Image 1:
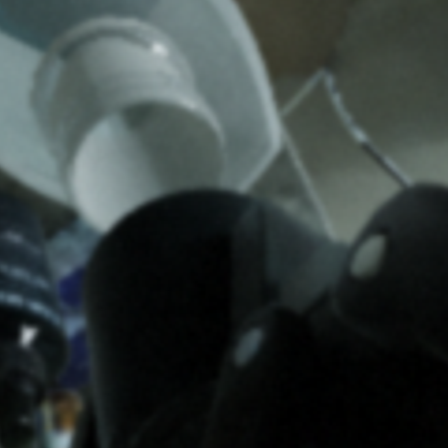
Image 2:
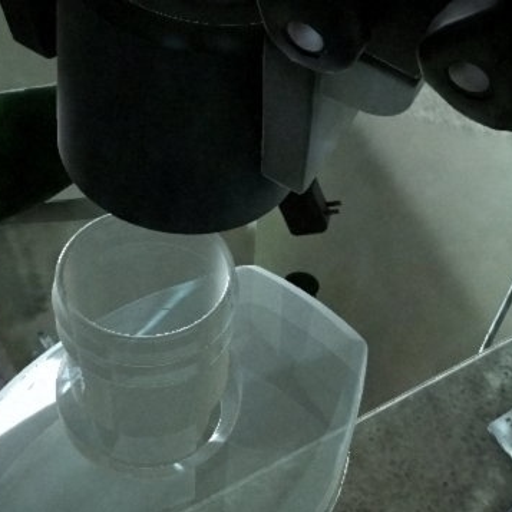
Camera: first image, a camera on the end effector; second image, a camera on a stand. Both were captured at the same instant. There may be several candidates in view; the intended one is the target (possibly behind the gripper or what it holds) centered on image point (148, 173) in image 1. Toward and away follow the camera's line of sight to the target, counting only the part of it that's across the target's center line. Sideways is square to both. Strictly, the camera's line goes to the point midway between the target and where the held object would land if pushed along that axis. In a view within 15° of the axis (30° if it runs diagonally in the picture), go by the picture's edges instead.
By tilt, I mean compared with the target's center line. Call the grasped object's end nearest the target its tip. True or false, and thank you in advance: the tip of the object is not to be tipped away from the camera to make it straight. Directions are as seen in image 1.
False
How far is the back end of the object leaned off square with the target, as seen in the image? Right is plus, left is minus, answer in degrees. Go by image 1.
-6°
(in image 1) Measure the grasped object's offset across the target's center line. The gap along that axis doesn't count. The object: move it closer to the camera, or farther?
Closer
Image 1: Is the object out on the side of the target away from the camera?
Yes
